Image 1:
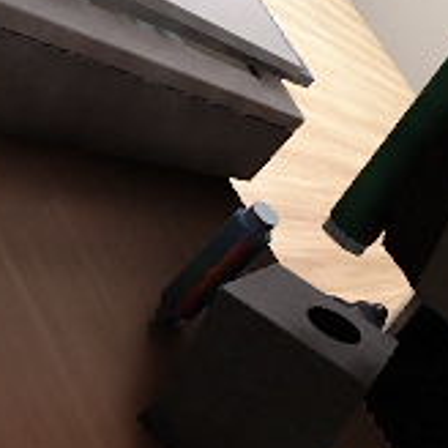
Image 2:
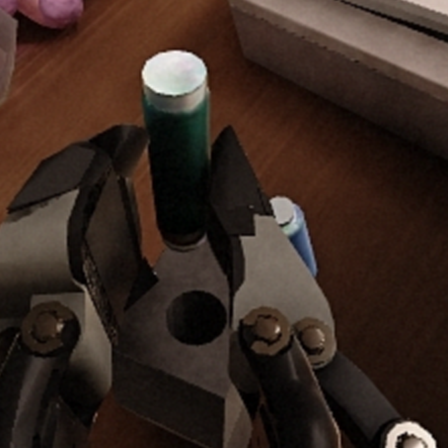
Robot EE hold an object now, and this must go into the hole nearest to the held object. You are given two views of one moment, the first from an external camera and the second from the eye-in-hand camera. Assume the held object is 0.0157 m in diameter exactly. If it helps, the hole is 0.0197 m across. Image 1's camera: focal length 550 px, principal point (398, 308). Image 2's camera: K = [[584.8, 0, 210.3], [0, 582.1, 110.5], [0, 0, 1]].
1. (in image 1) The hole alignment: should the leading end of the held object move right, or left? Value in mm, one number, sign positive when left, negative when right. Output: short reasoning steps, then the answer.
Leading end at (341, 240), hole at (334, 324)
Gap along the axis ≈ 27.0 mm
Pushed straight in, it lands at (299, 314)
Its miss has a component of 35.6 px left
Scale that way ≈ 3.24 px/mm
Offset = 35.6 / 3.24 = 11.0 mm
So: -11.0
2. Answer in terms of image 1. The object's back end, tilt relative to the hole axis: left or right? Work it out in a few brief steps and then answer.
Leading end at (341, 240)
30 mm back along its center line: (407, 156)
If it were straight, that would be at (394, 147)
The difference has a component of 15.6 px right
At about 3.71 px/mm, that's 15.6 / 3.71 = 4.2 mm
Its back end leans asin(4.2 / 30) = 8° that way, so its leading end points left
So: Right
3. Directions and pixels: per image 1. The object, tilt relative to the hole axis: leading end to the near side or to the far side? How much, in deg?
3° to the near side
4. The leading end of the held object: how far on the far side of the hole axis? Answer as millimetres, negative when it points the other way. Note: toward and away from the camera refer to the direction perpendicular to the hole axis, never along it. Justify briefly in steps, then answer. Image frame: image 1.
Image 1: leading end at (341, 240), hole at (334, 324)
Image 2: leading end at (183, 231), hole at (196, 316)
Let g be the gap along the axis, d the offset away from image 1's camera, and s the offset to the right in image 1
s ≈ -11.0 mm
In image 1 it looks 21.9 mm out along the axis: 0.92 g + 0.4 d + 0.01 s = 21.9
In image 2 it looks -2.8 mm across the axis (right is positive): 0.95 d - 0.31 s = -2.8
Solving: g = 26.8 mm, d = -6.5 mm
So: -6.5
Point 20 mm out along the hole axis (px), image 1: (365, 273)
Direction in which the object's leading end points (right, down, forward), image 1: [-0.63, 0.73, 0.26]
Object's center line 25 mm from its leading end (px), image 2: (181, 183)
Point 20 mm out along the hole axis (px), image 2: (194, 279)
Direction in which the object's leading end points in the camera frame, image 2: [0.00, 0.68, 0.74]
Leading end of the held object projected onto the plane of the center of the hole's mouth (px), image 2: (186, 283)
